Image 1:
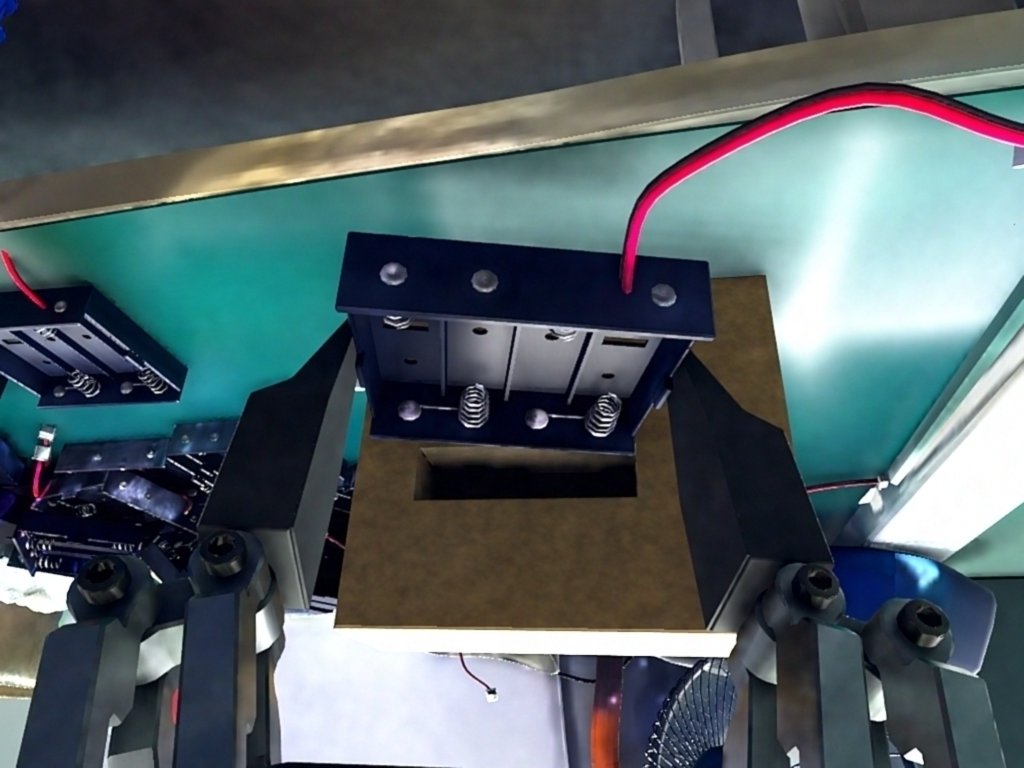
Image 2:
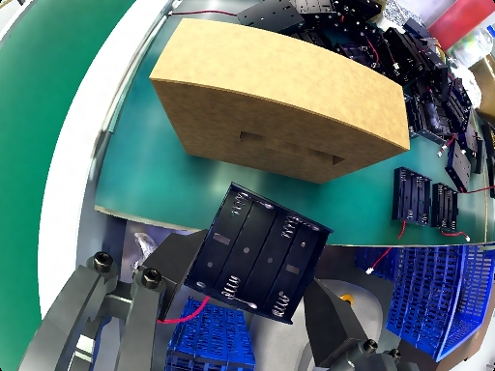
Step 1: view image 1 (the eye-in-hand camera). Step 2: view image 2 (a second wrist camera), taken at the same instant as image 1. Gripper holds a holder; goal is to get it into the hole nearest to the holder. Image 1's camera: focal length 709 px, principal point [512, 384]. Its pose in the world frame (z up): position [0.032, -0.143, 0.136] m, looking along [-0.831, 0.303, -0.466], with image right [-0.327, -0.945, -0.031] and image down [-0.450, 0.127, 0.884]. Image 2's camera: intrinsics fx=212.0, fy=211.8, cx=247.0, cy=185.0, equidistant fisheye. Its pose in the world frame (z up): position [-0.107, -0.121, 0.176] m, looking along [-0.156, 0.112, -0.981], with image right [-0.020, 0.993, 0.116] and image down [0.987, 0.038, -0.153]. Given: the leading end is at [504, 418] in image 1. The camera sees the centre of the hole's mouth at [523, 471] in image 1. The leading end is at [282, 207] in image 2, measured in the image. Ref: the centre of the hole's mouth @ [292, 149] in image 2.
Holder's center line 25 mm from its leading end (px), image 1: [513, 372]
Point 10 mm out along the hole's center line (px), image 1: [518, 458]
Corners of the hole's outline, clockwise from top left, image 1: [418, 447], [635, 441], [638, 497], [413, 500]
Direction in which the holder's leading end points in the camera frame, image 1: [-0.08, 0.43, 0.90]
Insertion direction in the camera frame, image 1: [0.16, 0.47, 0.87]
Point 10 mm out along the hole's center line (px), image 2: [290, 165]
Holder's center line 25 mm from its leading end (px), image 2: [264, 249]
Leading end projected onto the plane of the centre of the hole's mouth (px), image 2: [292, 149]
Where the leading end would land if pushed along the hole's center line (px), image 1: [524, 469]
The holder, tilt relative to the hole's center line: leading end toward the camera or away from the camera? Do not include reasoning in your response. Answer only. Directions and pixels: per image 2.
Away
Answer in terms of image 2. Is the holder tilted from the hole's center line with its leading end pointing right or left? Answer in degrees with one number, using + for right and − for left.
13
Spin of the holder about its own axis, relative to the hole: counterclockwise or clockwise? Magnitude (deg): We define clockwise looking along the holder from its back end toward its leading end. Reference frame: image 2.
0 deg
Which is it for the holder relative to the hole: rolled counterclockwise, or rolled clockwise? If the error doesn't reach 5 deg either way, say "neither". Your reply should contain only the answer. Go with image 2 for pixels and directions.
neither
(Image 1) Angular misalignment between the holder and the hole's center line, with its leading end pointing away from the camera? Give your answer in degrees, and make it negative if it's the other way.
7
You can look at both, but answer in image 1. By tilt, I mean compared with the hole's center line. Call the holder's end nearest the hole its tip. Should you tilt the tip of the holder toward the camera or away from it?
toward
